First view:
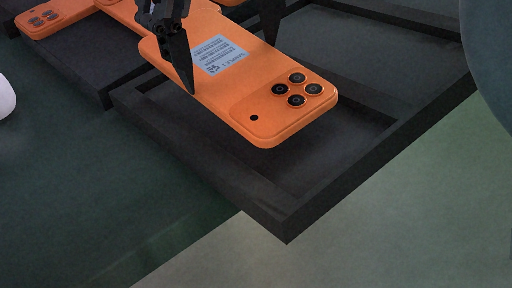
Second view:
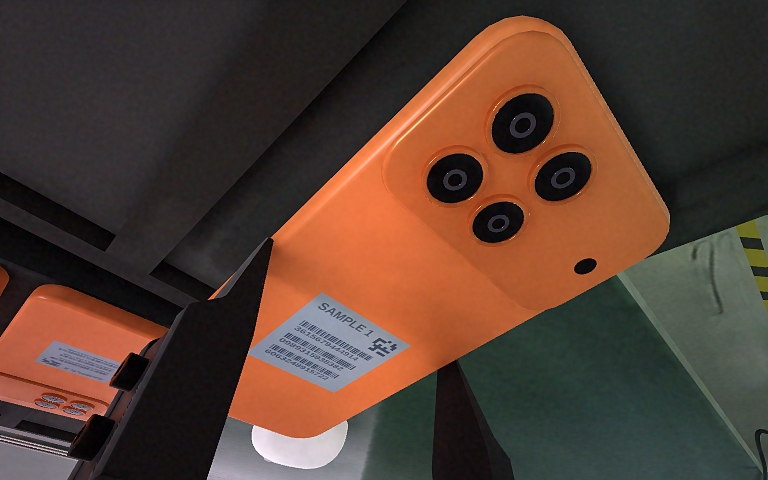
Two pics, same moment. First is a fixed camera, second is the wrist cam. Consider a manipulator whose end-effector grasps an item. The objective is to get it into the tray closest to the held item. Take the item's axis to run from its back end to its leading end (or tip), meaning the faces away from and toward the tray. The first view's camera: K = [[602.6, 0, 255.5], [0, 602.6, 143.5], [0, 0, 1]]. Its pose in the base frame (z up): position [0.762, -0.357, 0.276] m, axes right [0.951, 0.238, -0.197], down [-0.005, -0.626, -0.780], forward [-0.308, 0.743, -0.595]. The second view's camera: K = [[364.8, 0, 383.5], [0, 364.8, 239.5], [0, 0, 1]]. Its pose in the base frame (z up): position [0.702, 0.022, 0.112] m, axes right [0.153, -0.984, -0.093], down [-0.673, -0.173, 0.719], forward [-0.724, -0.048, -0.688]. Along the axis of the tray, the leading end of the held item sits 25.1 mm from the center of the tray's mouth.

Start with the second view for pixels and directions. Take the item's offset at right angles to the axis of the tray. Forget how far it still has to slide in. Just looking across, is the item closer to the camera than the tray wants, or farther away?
farther away
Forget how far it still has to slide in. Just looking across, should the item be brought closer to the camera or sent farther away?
closer
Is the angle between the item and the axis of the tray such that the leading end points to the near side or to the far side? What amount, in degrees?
far side, 9°
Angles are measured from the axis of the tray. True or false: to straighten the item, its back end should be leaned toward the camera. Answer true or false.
false
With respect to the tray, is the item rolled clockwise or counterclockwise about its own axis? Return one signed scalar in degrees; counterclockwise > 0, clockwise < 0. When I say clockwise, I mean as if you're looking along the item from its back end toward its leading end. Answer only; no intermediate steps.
1
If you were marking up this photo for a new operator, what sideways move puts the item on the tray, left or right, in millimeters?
Right, 5.7 mm
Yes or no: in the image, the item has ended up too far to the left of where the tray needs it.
Yes
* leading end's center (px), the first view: [232, 74]
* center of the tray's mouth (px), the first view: [251, 104]
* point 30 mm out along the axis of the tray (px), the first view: [243, 72]
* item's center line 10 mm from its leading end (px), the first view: [231, 64]
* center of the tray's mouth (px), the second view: [395, 224]
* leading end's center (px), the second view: [369, 298]
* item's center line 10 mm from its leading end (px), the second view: [370, 322]
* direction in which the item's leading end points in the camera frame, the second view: [-0.05, -0.62, 0.78]
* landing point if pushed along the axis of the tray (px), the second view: [377, 242]
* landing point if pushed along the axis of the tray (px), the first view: [239, 101]
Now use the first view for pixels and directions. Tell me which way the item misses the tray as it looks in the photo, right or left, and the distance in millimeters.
Left, 8.3 millimeters
